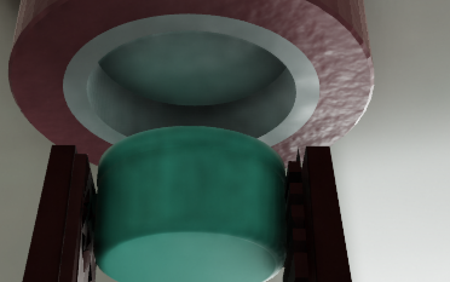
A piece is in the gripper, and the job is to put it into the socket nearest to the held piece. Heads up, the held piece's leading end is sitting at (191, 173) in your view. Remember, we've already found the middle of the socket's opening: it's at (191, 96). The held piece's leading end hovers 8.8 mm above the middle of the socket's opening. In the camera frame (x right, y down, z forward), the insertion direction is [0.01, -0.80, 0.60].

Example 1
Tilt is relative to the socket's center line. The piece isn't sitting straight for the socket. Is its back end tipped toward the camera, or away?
Away

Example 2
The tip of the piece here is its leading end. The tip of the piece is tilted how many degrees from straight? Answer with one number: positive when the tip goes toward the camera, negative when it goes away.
+2°

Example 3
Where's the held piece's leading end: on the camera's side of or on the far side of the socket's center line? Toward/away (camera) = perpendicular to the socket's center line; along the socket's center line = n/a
far side

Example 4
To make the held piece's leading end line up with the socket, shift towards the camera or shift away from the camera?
towards

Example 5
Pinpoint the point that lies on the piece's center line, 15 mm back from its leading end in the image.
(190, 253)

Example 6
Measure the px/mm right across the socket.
5.8

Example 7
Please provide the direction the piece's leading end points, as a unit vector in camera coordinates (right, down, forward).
[0.00, -0.82, 0.57]

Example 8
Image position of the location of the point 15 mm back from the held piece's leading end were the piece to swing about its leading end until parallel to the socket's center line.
(189, 252)

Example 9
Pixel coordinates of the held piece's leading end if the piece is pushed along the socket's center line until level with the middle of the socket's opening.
(192, 131)

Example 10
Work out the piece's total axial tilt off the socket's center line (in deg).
2 degrees
